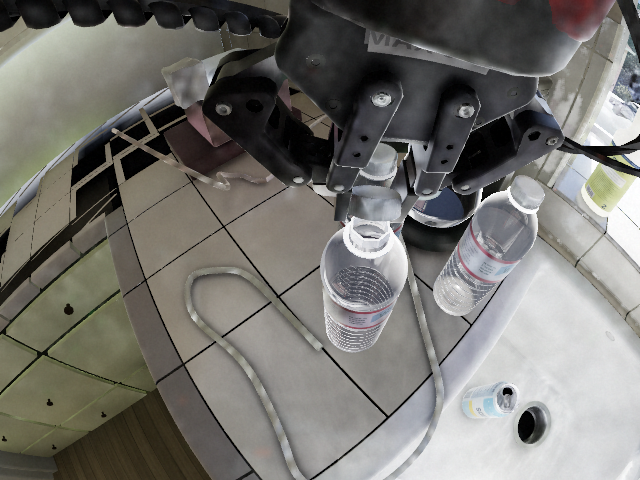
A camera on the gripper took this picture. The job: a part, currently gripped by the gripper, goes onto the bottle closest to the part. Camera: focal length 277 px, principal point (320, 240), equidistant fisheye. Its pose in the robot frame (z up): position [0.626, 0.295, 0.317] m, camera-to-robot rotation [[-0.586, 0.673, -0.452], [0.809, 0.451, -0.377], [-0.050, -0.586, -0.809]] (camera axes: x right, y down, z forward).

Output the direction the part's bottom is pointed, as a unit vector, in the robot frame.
[0.42, 0.22, -0.88]
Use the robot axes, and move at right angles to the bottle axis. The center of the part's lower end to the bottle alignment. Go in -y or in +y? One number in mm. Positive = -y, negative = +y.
0.6
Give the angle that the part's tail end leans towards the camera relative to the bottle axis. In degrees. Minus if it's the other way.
-29
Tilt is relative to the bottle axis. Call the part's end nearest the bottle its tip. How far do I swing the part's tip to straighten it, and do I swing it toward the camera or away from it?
29°, away from the camera
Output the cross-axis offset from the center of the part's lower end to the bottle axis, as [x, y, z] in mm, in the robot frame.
[-0.3, -0.6, 0.0]
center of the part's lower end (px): (373, 211)
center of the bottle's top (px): (370, 224)
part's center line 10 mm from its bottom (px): (375, 194)
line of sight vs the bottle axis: 40°
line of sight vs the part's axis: 71°
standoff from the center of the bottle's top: 12.1 mm
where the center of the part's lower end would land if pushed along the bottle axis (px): (371, 225)
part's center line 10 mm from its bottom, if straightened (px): (375, 198)
